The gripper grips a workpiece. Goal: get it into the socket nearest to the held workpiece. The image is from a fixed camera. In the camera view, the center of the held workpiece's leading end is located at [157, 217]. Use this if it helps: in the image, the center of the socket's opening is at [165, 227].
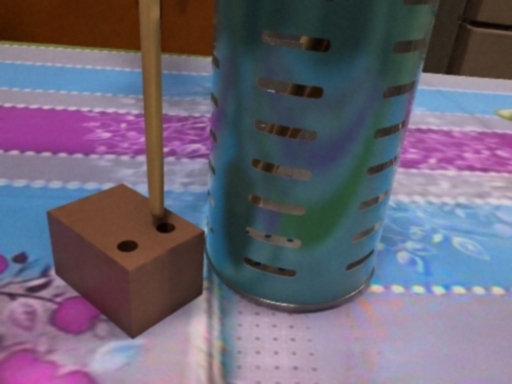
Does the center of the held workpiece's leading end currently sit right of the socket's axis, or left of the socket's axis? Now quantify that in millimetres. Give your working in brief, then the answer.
Bottom at [157, 217], socket at [165, 227]
Gap along the axis ≈ 3.7 mm
Pushed straight in, it lands at [157, 226]
Its miss has a component of 8.4 px left
Scale that way ≈ 2.91 px/mm
Offset = 8.4 / 2.91 = 2.9 mm
Answer: left, 2.9 mm

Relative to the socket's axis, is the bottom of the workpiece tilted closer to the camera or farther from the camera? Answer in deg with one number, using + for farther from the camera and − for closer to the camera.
-13

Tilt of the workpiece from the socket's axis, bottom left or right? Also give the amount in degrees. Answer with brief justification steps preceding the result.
Bottom at [157, 217]
50 mm back along its center line: [151, 68]
If it were straight, that would be at [154, 74]
The difference has a component of 3.0 px left
At about 3.33 px/mm, that's 3.0 / 3.33 = 0.9 mm
Its top leans asin(0.9 / 50) = 1° that way, so its bottom points right
Answer: right, 1 degree

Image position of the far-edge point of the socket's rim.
[165, 222]

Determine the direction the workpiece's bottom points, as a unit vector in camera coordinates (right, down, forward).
[-0.02, 0.96, 0.27]

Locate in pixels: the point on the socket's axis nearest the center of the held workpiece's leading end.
[165, 218]
